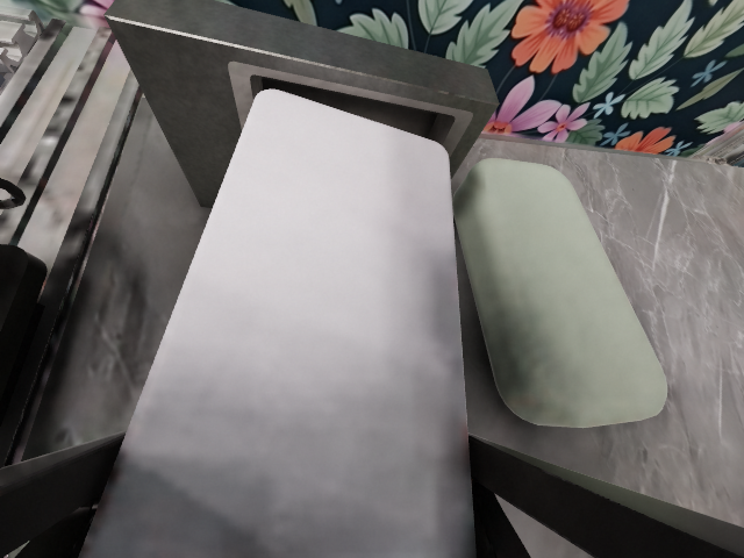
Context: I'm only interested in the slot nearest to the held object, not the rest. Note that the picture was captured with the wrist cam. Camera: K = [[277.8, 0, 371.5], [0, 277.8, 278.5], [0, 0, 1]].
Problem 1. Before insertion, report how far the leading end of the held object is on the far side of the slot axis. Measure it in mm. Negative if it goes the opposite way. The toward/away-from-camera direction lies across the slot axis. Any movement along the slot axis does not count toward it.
-0.1

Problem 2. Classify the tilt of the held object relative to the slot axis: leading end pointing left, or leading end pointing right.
Right

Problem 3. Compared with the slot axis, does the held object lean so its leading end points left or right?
Right

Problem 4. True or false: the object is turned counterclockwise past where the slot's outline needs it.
False

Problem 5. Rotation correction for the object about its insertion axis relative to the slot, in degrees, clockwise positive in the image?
-4

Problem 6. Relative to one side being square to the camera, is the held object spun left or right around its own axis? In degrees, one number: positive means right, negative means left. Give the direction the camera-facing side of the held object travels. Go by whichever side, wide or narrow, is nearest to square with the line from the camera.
7
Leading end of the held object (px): (353, 146)
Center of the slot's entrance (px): (353, 137)
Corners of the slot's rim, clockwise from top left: (248, 73), (457, 116), (424, 179), (262, 155)
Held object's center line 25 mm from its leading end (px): (347, 188)
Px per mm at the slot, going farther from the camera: 1.9
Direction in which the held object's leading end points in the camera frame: [0.07, -0.91, 0.42]
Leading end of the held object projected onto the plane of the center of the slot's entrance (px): (353, 136)
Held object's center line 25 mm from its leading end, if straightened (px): (353, 188)
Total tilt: 5 degrees
